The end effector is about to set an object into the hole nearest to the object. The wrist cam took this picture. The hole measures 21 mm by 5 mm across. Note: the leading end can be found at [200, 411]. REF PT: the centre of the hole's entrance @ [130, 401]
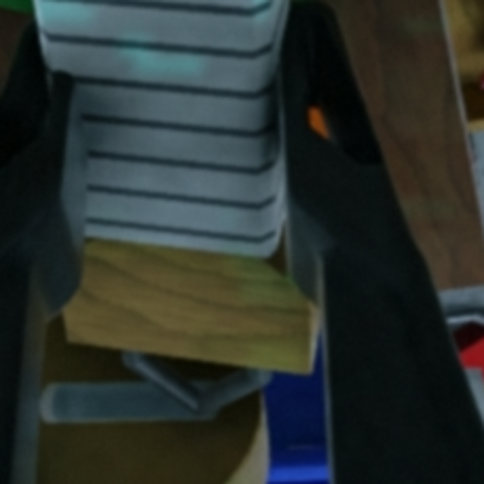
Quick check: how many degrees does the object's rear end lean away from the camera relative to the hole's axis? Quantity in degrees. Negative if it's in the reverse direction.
+9.0
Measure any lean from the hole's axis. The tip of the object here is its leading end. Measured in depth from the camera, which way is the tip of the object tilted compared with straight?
Toward the camera
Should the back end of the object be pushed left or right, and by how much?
Left, 3.8°
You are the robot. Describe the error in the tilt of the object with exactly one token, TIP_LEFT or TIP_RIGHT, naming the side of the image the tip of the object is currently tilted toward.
TIP_LEFT
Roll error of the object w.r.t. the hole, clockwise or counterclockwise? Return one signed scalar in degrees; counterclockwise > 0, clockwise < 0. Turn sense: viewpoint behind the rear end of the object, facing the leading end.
-10.2
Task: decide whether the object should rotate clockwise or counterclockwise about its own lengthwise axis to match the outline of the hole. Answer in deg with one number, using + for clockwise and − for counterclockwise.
-10.2
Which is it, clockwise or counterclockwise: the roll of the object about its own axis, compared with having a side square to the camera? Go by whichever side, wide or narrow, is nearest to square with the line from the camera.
clockwise
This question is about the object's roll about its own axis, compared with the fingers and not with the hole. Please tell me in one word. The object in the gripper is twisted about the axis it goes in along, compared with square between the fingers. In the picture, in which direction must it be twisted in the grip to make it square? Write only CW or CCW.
CCW
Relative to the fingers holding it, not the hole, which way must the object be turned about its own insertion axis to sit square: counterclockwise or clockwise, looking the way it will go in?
Counterclockwise
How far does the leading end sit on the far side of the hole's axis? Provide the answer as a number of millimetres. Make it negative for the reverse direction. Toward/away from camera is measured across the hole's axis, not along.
-5
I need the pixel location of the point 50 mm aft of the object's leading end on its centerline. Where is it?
[174, 123]
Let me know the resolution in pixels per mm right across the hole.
7.6
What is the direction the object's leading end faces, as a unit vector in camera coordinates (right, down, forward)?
[0.08, 0.76, 0.65]
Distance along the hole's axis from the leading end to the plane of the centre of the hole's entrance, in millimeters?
1 mm
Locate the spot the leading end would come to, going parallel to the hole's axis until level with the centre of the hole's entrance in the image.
[201, 416]
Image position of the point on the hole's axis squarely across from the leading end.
[128, 396]
